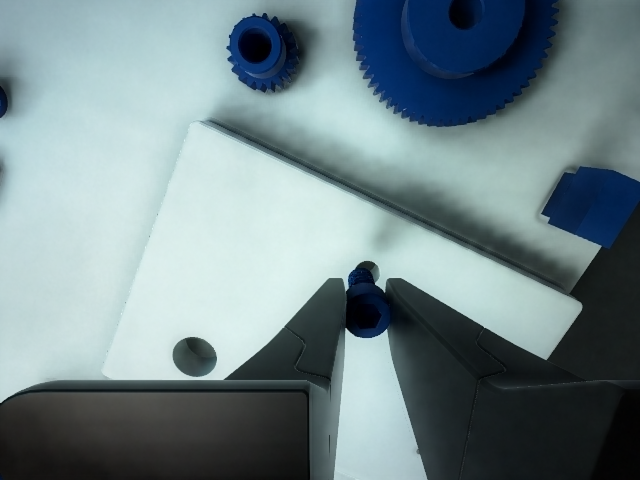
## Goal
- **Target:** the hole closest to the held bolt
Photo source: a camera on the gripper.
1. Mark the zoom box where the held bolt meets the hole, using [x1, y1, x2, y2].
[310, 220, 420, 330]
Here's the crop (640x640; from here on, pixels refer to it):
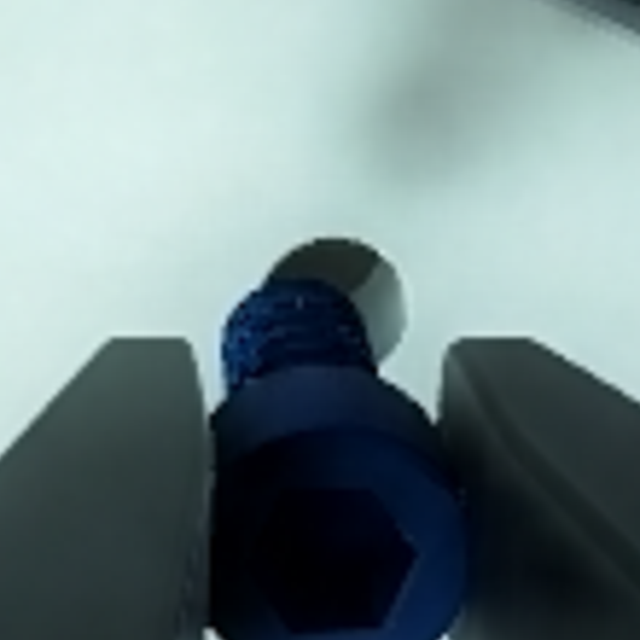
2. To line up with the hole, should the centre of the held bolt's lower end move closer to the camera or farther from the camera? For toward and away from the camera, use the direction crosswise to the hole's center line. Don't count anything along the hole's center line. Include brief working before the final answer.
Leading end at (293, 342), hole at (333, 310)
Gap along the axis ≈ 11.5 mm
Pushed straight in, it lands at (280, 276)
Its miss has a component of 44.3 px closer to the camera
Scale that way ≈ 15.65 px/mm
Offset = 44.3 / 15.65 = 2.8 mm
Final answer: Farther
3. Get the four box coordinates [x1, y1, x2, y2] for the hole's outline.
[259, 239, 407, 379]
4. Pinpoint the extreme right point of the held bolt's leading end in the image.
(366, 327)
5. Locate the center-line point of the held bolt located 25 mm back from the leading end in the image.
(325, 529)
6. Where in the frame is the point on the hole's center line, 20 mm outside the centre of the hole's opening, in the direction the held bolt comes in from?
(365, 438)
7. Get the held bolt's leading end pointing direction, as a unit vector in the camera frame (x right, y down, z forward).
[0.04, -0.24, 0.97]
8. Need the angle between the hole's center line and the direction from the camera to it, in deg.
20 deg
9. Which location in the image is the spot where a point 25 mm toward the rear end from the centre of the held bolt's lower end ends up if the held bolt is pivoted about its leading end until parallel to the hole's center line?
(331, 535)
